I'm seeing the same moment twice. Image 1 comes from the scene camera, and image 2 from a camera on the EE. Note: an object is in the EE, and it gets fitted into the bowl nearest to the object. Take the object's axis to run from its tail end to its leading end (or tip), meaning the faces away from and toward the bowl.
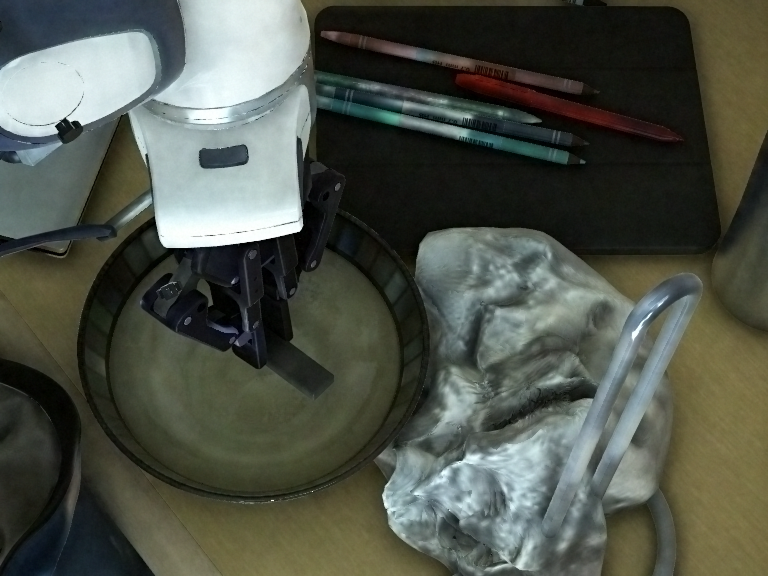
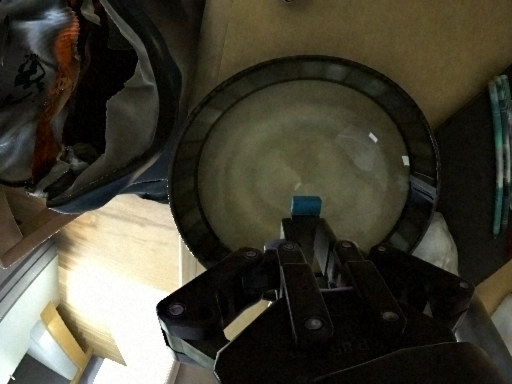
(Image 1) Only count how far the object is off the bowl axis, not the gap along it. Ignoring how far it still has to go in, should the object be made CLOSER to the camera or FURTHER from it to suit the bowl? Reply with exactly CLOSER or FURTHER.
FURTHER
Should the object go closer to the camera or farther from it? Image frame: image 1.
Farther
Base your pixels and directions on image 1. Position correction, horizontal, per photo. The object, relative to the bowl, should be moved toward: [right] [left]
Left
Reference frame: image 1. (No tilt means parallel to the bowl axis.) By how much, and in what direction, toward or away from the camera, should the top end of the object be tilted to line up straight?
7° toward the camera
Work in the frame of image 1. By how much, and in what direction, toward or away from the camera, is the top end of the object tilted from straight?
7° away from the camera
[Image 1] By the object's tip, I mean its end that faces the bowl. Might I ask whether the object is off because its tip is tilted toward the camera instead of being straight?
Yes
